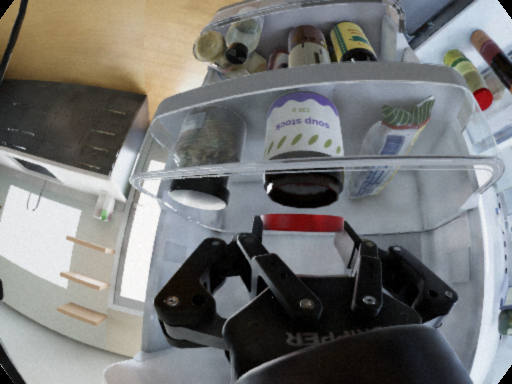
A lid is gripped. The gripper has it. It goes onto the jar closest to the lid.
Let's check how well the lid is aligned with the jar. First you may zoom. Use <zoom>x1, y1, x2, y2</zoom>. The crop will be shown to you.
<zoom>230, 140, 370, 280</zoom>
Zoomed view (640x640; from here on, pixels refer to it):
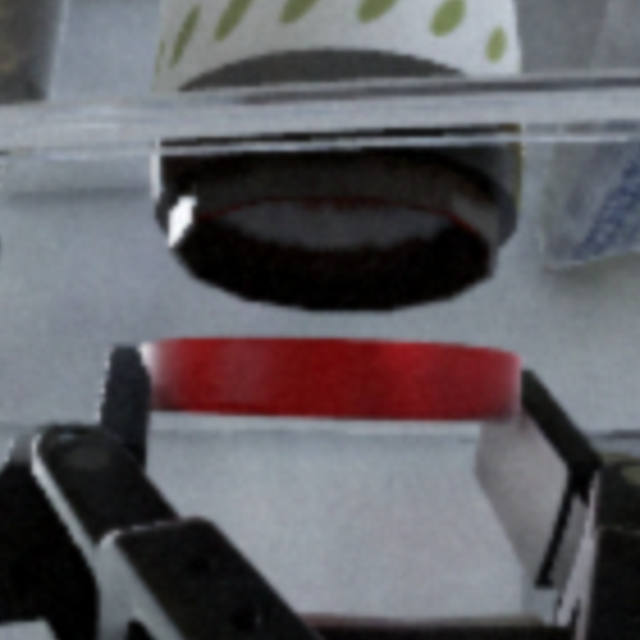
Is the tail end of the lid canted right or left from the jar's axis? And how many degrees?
Right, 1°
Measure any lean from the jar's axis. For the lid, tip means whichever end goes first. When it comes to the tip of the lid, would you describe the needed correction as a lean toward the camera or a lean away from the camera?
Away
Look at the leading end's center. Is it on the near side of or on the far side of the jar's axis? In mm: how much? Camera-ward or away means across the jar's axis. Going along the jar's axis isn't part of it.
Unclear from this view: probably between 3.0 mm to the near side and 7.0 mm to the far side. A closer look or another angle would help.
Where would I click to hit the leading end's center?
(330, 353)
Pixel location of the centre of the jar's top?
(334, 264)
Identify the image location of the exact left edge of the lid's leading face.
(143, 347)
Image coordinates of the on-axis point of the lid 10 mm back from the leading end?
(328, 413)
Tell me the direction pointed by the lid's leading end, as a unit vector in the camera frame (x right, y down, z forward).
[0.06, -0.98, 0.18]
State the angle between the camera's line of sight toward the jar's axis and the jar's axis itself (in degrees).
70°
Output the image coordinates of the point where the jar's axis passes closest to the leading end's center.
(330, 353)
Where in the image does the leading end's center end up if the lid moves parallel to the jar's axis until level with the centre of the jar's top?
(335, 265)
